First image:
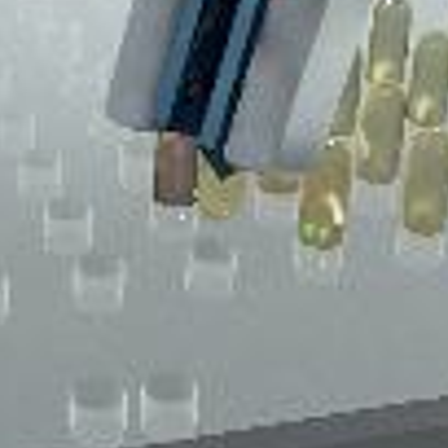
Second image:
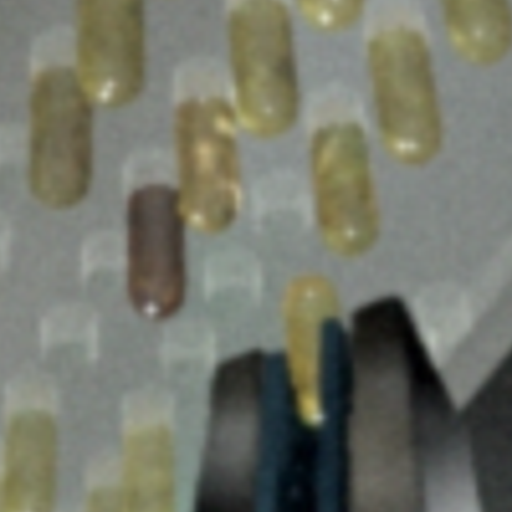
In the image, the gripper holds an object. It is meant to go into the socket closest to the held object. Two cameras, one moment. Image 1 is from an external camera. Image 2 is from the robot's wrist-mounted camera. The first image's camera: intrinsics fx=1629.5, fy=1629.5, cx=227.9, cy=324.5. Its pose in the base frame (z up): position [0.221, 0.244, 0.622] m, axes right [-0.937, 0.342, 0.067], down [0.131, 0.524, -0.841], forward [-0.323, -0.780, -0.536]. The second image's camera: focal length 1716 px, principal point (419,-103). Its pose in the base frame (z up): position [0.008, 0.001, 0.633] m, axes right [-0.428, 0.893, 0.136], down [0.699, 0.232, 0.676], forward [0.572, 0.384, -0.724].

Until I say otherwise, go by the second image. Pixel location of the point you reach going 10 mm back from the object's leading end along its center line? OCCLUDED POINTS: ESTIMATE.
(317,350)

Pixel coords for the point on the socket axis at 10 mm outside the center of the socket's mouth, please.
(291,299)

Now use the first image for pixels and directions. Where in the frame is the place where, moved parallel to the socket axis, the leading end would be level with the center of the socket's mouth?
(210,262)

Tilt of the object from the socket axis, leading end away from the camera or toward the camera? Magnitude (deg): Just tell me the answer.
Toward, 6 degrees

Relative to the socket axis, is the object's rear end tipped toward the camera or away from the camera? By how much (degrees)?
Away, 6 degrees

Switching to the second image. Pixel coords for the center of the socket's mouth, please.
(284,225)

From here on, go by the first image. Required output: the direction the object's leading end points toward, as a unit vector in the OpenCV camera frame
[-0.19, 0.88, 0.44]

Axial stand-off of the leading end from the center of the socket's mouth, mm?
6 mm

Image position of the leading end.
(213,219)

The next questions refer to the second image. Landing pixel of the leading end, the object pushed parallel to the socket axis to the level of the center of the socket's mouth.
(302,235)

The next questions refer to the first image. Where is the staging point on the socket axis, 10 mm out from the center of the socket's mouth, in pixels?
(217,183)

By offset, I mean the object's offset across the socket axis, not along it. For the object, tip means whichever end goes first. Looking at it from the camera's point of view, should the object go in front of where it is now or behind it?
behind

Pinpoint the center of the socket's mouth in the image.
(212,250)

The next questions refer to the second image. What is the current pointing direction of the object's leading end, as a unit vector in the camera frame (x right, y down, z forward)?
[-0.15, -0.55, 0.82]

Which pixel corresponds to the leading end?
(307,281)
